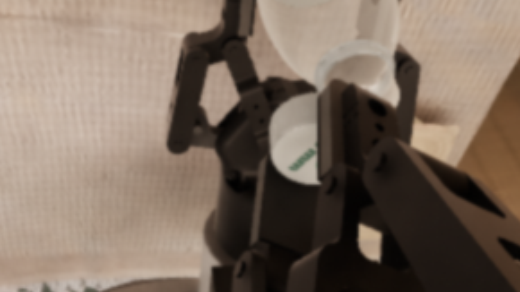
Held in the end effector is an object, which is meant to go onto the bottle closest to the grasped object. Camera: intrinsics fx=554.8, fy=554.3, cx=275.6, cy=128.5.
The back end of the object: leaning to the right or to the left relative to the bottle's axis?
left
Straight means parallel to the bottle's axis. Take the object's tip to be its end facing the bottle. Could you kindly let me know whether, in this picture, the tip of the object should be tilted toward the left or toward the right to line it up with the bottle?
The tip should be tilted toward the left.
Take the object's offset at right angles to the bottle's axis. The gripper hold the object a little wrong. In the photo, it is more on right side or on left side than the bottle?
Left side
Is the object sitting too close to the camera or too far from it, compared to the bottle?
Too close
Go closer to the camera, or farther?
Farther.
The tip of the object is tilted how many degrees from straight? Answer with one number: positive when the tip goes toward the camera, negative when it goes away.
-3°
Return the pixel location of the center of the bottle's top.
(365, 102)
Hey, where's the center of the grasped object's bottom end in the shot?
(316, 126)
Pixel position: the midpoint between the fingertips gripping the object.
(320, 146)
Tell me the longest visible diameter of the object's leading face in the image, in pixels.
94 px
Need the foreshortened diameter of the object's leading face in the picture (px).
65 px
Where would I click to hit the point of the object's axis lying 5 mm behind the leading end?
(317, 137)
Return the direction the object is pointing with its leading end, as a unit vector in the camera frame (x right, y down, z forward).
[0.01, -0.72, 0.70]
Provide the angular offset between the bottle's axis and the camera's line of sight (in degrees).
47 degrees
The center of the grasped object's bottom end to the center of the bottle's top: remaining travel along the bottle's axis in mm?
19.1 mm
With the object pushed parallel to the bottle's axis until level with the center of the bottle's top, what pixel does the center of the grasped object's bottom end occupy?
(306, 87)
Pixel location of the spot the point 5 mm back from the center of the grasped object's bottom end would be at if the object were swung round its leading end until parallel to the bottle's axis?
(319, 137)
